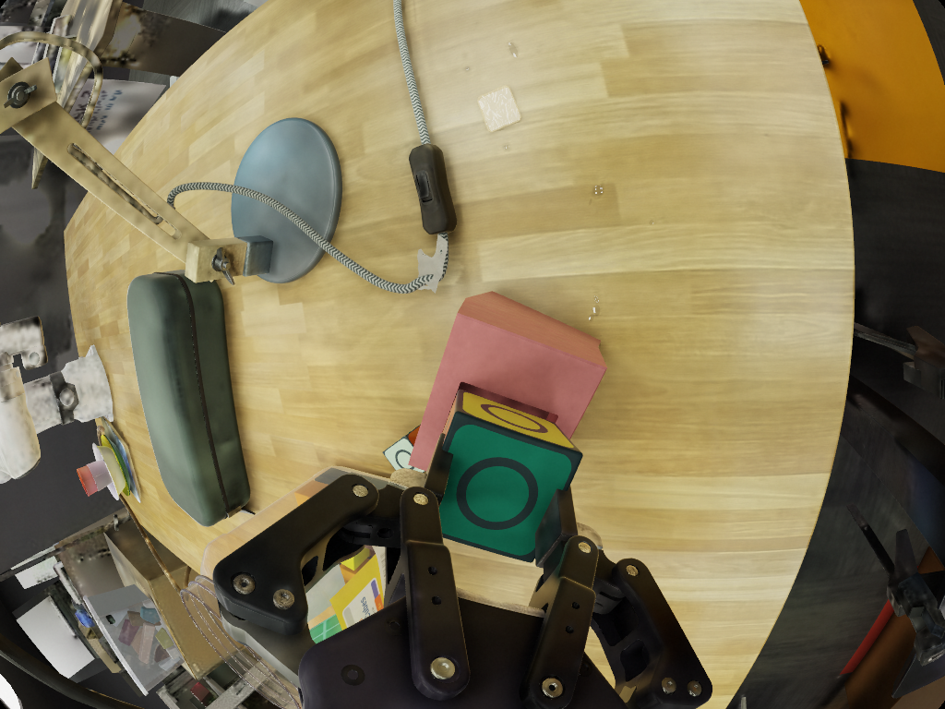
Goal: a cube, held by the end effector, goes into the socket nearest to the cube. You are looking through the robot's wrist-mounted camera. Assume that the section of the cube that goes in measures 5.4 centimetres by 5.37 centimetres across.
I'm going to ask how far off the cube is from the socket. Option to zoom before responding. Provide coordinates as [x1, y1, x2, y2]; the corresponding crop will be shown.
[370, 320, 630, 580]
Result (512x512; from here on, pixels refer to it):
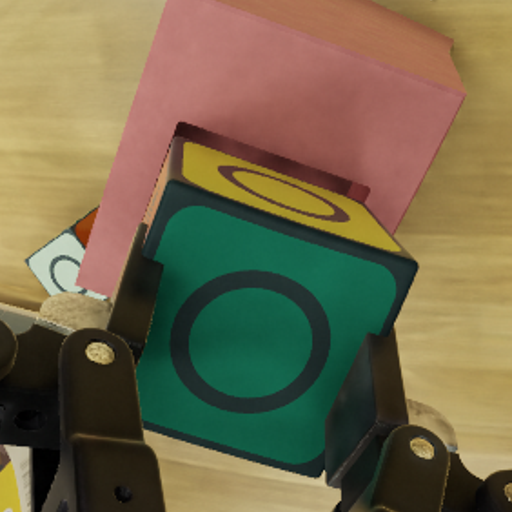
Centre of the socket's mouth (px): x=242, y=235
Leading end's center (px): x=236, y=261
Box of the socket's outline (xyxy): [122, 119, 372, 332]
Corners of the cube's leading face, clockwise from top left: x=174, y=133, x=366, y=202, x=292, y=376, x=107, y=315
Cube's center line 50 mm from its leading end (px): x=249, y=334
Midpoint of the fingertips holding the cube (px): x=254, y=295
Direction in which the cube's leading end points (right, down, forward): [-0.01, -0.06, 1.00]
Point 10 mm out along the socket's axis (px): x=239, y=255
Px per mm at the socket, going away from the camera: 3.0
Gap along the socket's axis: 13 mm
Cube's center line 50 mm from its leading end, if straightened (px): x=215, y=395
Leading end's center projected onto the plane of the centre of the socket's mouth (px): x=240, y=234
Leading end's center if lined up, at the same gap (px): x=238, y=262

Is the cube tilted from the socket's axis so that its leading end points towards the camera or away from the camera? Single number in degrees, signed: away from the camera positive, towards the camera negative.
19

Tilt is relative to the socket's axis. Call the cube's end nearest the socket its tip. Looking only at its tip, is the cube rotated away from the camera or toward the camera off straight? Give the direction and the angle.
Away from the camera, 19°

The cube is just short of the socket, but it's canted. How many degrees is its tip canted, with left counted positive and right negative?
+6°

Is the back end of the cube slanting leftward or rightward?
It slants rightward.
